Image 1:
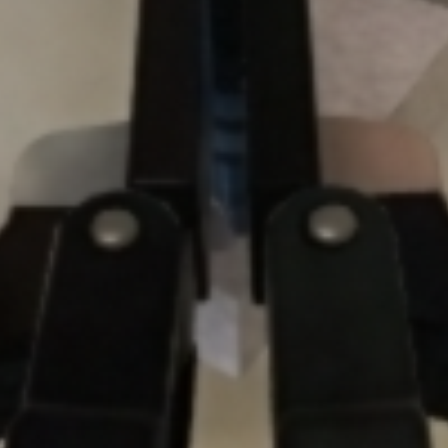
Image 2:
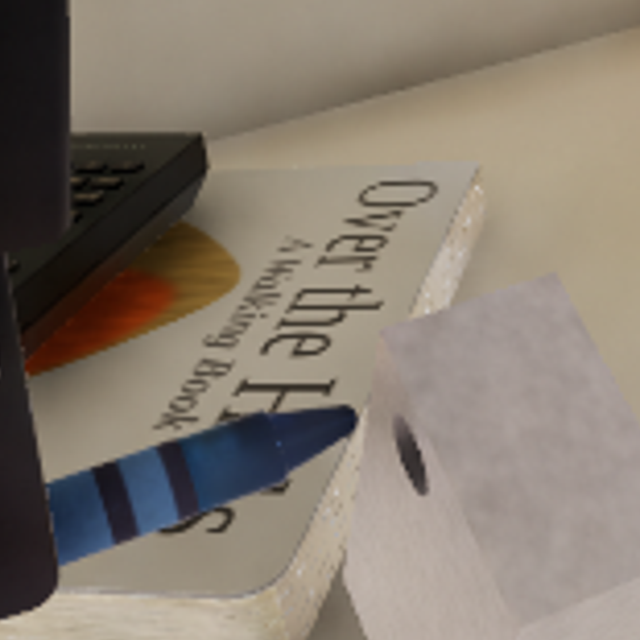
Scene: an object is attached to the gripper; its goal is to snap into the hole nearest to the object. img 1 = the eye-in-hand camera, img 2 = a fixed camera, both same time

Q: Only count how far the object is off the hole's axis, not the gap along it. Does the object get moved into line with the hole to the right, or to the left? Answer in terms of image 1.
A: left
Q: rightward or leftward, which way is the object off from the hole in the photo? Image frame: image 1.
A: rightward
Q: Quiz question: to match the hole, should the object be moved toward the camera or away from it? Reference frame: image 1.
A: Away from it
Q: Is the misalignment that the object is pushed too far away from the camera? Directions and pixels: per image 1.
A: No
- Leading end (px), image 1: (241, 232)
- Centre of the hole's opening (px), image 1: (213, 228)
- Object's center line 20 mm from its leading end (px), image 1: (236, 134)
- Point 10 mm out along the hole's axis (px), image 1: (212, 182)
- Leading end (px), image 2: (357, 415)
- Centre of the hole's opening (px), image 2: (410, 454)
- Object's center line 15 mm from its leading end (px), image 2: (218, 465)
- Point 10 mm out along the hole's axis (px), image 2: (319, 487)
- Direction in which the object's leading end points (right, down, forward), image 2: [0.90, -0.27, 0.34]
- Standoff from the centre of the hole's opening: 4 mm
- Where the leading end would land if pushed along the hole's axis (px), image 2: (390, 403)
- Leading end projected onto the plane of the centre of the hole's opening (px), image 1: (241, 249)
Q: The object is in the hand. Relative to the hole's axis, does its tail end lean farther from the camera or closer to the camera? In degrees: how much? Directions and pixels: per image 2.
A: 1.1° closer
